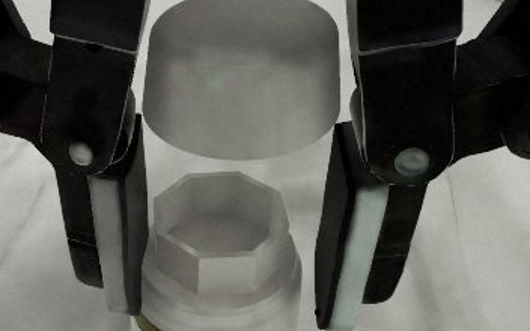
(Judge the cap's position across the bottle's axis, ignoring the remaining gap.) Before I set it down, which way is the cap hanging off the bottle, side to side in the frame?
Right

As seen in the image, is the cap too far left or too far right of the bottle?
Too far right

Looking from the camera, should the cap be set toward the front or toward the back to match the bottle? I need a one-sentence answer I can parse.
It should be set toward the back.

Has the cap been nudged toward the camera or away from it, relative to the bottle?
Toward it

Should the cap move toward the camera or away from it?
away
